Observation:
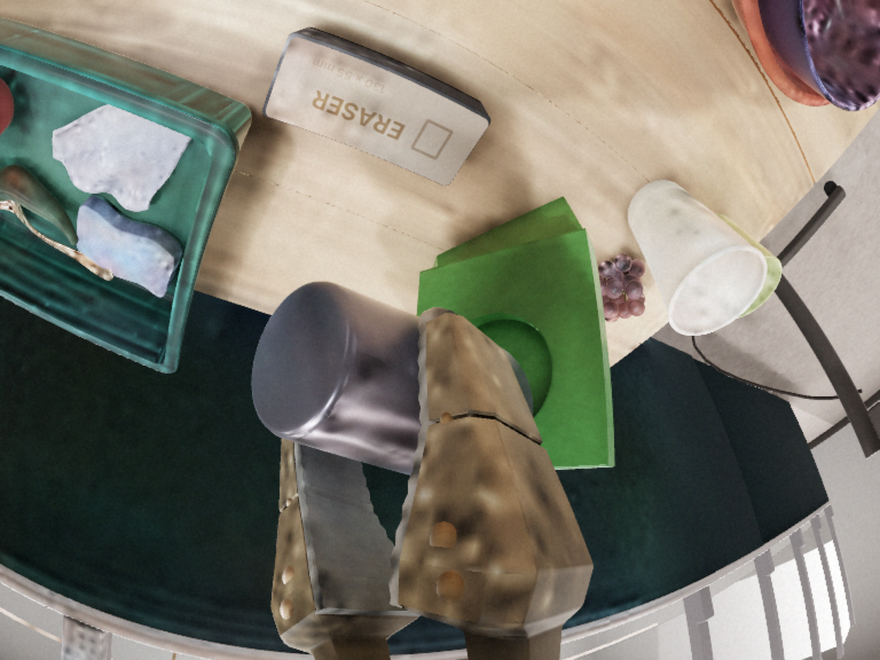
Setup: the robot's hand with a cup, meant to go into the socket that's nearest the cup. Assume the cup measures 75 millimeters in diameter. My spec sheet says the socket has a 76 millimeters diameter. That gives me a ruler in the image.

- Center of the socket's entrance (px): (488, 374)
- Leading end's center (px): (461, 412)
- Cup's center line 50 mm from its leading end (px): (400, 392)
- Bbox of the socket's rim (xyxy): [433, 313, 552, 440]
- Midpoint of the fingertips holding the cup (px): (380, 375)
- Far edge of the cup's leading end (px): (409, 386)
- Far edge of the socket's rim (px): (439, 355)
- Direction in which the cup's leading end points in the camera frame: [0.53, 0.32, 0.78]
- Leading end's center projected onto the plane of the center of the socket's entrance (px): (486, 419)

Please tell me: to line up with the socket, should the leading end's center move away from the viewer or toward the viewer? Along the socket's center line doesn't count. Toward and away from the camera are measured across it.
Away

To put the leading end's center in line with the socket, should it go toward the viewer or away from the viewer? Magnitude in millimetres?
Away, 10 mm

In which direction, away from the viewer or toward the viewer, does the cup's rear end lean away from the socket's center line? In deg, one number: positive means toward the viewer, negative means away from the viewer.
1
